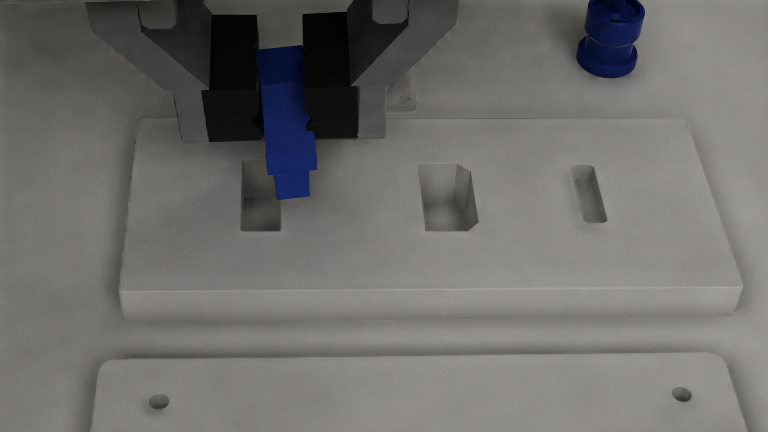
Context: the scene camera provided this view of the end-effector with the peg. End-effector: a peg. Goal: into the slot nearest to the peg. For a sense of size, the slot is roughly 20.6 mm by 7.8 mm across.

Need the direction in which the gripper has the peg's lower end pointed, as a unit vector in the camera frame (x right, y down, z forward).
[-0.01, 0.65, 0.76]
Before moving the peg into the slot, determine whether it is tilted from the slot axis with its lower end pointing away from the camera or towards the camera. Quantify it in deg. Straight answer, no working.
6° away
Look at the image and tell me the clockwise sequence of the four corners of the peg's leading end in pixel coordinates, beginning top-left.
(266, 133), (298, 129), (310, 196), (277, 200)
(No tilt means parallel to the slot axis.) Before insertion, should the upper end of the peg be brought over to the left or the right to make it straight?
right
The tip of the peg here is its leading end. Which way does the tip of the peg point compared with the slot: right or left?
Right
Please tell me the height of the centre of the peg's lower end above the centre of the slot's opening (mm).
7.5
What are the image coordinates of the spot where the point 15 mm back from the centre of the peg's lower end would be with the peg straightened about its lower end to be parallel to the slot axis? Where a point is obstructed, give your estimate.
(288, 103)
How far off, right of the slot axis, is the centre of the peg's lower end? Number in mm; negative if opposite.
5.3
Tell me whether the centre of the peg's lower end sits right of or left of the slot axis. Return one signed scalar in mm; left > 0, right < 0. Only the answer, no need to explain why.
-5.3
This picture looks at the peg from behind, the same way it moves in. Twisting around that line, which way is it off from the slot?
Counterclockwise.
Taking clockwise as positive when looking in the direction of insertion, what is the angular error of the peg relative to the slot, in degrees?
-6°
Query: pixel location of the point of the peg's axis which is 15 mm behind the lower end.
(284, 109)
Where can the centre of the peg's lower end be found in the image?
(287, 164)
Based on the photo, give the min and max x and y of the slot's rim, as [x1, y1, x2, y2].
[240, 159, 280, 231]
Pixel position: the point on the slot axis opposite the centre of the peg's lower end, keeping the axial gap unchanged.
(260, 165)
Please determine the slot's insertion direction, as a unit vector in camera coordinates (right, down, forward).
[-0.05, 0.72, 0.69]
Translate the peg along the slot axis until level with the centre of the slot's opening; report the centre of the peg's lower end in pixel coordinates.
(287, 192)
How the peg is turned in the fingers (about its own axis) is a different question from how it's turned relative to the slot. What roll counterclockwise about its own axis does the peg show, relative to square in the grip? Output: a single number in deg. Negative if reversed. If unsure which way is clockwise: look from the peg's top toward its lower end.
7
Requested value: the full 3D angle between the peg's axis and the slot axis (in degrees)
6
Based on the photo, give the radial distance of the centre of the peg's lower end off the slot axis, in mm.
5.3
